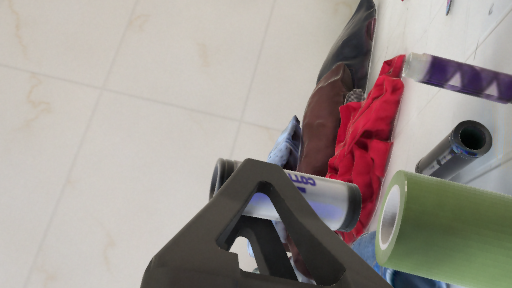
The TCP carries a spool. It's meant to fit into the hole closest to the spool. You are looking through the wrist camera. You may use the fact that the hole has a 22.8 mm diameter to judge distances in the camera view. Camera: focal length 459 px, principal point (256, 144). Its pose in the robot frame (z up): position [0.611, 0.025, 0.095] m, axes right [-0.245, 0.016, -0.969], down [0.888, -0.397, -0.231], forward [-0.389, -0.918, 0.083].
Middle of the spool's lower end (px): (350, 207)
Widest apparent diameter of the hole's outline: 57 px
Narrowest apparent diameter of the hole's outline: 13 px
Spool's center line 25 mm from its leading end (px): (292, 197)
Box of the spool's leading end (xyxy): [340, 184, 362, 232]
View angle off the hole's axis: 77°
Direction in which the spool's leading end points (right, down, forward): [0.96, 0.20, 0.21]
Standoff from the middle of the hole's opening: 15.8 mm
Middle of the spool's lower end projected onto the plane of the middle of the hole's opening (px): (389, 217)
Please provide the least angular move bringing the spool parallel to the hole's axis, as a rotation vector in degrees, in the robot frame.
[15, -8, 0]
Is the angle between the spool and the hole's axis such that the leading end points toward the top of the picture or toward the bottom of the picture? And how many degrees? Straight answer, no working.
3° up
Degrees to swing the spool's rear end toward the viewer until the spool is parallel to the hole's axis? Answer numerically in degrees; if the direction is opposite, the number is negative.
-17
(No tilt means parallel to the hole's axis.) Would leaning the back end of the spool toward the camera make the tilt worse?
Yes
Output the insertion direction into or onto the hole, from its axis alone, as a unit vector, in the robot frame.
[0.00, 0.00, -1.00]
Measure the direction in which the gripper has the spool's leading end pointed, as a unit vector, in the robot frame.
[-0.14, -0.25, -0.96]
